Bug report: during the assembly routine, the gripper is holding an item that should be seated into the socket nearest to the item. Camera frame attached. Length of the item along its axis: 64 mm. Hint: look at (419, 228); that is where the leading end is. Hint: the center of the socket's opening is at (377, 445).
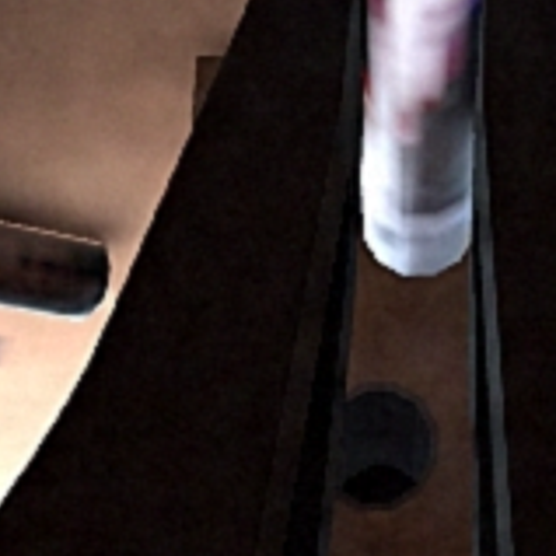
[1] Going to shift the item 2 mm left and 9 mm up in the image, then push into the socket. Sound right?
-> No. That move goes the wrong way. Swing the item's rear end 8 degrees down in the image, pivoting on its leading end. Move the item 2 mm left and 9 mm down in the image. Then guide it straight in.
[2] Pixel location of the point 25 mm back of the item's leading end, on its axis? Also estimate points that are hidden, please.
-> (421, 35)
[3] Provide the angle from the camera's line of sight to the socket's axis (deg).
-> 11 degrees
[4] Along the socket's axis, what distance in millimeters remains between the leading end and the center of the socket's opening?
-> Unclear when looking along the axis: probably 23 to 39 mm. A look from the side would settle it.
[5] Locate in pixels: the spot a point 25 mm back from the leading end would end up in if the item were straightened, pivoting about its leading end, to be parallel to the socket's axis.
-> (426, 90)
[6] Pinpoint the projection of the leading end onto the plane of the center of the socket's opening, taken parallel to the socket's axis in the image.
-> (414, 327)
